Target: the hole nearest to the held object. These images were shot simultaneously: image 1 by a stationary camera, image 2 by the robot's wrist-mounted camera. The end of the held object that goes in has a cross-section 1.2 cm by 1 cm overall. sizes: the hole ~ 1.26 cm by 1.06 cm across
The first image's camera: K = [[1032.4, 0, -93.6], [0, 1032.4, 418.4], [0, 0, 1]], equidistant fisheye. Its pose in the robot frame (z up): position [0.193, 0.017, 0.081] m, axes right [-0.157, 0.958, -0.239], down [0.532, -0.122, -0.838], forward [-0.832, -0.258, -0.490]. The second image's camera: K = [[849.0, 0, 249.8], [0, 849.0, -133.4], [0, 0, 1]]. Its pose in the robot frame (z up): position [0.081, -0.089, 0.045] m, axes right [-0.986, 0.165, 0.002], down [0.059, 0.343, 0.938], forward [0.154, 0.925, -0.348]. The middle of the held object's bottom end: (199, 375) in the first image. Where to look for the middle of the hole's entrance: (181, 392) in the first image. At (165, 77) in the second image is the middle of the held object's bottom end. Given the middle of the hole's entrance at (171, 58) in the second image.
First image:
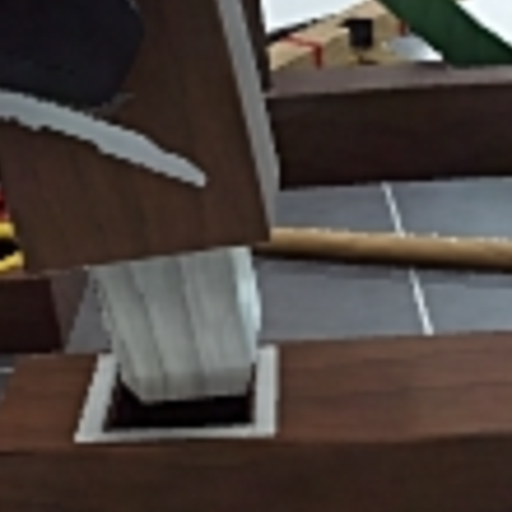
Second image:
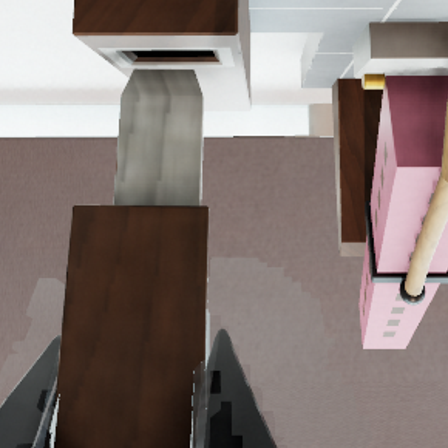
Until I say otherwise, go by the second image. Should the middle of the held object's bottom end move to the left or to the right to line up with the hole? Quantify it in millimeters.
0.6 mm right
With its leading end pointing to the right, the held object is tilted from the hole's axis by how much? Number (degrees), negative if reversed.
+1
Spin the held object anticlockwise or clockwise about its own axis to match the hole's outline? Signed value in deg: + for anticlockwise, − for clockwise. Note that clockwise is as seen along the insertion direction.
+3
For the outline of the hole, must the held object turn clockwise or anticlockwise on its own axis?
Anticlockwise
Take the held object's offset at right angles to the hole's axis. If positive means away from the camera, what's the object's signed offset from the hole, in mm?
+2.1 mm
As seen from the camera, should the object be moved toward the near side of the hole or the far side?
near
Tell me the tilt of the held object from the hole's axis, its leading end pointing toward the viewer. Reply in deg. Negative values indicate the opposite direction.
-5
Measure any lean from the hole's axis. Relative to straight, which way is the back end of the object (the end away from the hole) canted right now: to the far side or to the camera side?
Camera side
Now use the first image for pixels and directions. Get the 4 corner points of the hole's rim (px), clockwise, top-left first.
(119, 365), (253, 358), (250, 422), (102, 428)
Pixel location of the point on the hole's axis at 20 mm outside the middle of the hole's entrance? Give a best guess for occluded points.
(152, 191)
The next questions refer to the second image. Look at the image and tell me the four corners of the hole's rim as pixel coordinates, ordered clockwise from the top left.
(118, 50), (213, 50), (218, 64), (134, 65)
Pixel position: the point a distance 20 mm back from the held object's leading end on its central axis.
(157, 247)
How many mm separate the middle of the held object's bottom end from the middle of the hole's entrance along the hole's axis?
2.1 mm
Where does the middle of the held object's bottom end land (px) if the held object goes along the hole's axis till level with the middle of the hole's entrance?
(166, 60)
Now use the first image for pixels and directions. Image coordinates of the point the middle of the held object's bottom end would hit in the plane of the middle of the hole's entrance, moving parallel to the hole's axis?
(202, 395)
